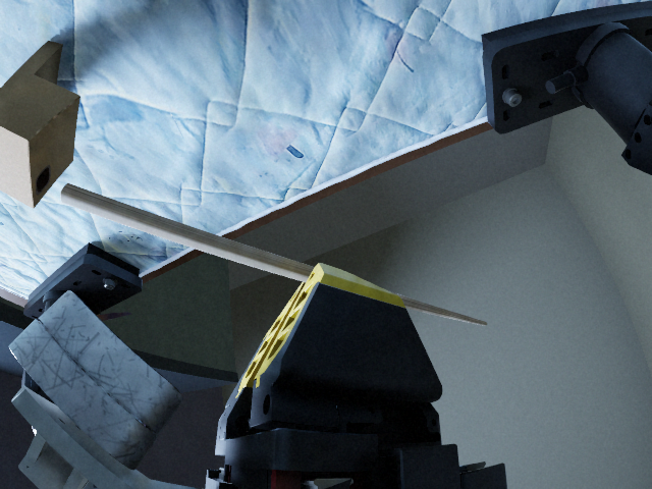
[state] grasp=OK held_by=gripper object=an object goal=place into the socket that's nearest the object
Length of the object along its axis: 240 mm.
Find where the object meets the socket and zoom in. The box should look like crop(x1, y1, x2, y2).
crop(0, 150, 120, 270)
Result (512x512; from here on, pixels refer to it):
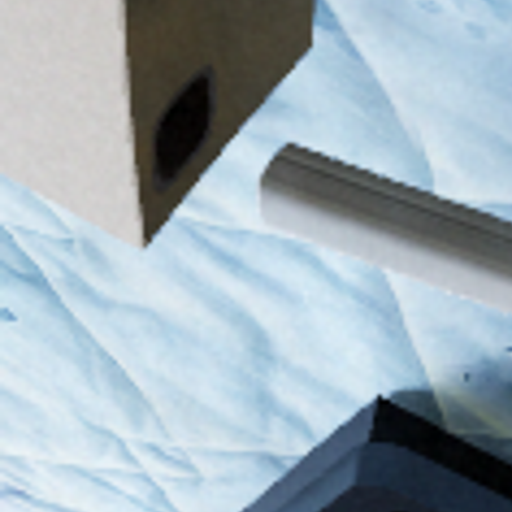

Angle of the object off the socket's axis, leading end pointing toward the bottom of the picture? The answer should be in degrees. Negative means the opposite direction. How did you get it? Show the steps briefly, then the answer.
Leading end at (271, 181)
20 mm back along its center line: (439, 242)
If it were straight, that would be at (434, 263)
The difference has a component of 20.2 px toward the top of the picture
At about 10.56 px/mm, that's 20.2 / 10.56 = 1.9 mm
Its tail end leans asin(1.9 / 20) = 5° that way, so its leading end points toward the bottom of the picture
Answer: 5

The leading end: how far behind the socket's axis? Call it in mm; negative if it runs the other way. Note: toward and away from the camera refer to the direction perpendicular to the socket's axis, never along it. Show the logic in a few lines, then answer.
Leading end at (271, 181), socket at (183, 128)
Gap along the axis ≈ 14.3 mm
Pushed straight in, it lands at (165, 126)
Its miss has a component of 17.6 px toward the viewer
Scale that way ≈ 4.0 px/mm
Offset = 17.6 / 4.0 = 4.4 mm
Answer: -4.4

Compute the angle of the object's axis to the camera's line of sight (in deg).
65

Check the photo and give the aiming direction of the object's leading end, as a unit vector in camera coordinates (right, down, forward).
[-0.88, -0.30, -0.37]
